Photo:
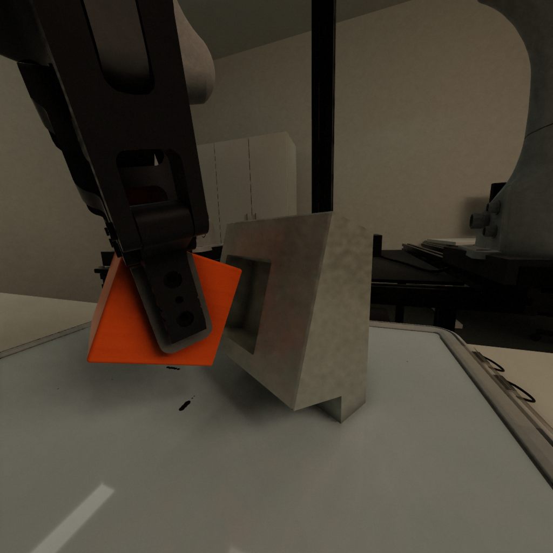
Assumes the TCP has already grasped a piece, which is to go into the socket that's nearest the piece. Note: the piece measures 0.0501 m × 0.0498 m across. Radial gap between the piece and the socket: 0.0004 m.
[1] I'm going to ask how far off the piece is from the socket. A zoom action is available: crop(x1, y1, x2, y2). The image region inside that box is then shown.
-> crop(70, 210, 310, 450)
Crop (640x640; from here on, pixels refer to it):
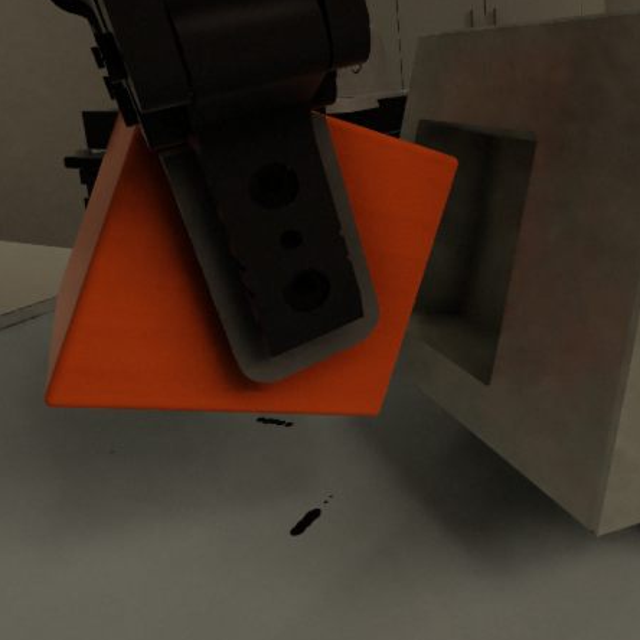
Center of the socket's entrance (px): (449, 234)
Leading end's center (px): (373, 254)
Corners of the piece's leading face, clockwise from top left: (367, 133), (462, 159), (380, 419), (305, 326)
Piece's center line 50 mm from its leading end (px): (98, 200)
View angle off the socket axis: 59°
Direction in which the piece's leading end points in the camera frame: [0.75, 0.26, 0.61]
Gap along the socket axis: 15 mm
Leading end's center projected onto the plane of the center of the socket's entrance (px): (434, 258)
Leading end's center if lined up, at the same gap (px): (387, 228)

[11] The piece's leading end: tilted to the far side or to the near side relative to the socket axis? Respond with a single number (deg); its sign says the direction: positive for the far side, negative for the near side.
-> -1

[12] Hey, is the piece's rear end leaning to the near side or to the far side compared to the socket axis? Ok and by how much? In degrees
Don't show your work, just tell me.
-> Far side, 1°

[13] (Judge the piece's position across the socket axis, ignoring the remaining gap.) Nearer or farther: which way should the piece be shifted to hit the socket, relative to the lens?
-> Nearer

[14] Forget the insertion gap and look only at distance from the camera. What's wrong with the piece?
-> Too far from the camera.

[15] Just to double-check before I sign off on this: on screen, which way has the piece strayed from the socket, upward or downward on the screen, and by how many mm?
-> Downward, 6 mm

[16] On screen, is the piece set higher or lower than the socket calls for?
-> lower

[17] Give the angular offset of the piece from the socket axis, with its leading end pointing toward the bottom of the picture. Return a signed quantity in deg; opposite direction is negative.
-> 7

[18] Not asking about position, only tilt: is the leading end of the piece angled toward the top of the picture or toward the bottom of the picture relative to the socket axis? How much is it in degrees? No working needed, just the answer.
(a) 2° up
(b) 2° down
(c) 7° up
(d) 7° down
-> d

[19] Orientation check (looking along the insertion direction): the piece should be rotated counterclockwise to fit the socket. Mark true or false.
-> True

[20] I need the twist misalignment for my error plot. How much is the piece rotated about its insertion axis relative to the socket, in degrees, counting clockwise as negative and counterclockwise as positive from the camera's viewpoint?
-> -2°

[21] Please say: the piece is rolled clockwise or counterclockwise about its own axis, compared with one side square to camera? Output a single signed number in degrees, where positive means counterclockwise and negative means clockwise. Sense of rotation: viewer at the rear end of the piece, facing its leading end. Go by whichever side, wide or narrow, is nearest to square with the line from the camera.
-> -10
